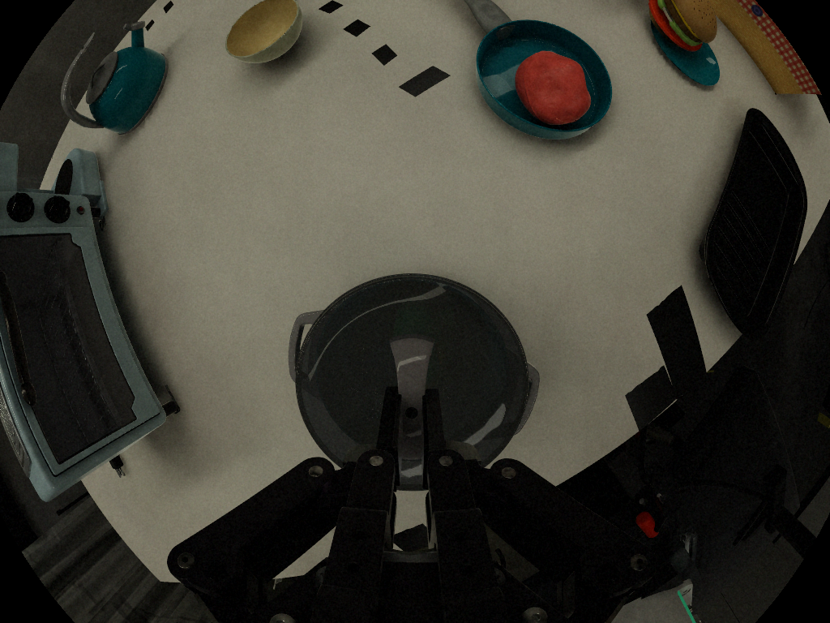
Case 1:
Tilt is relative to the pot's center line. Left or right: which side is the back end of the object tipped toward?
Right

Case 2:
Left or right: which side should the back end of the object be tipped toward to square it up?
Left

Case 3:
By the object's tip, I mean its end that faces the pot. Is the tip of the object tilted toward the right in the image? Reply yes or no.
no

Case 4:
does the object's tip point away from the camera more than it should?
yes

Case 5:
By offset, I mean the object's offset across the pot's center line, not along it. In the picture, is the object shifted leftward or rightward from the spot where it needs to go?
It's shifted rightward.

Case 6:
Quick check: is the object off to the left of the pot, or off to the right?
It's off to the right.

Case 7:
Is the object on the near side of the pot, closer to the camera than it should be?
Yes

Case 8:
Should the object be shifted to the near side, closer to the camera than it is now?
No

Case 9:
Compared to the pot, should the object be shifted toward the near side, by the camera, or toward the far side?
Toward the far side, 4.6 mm.
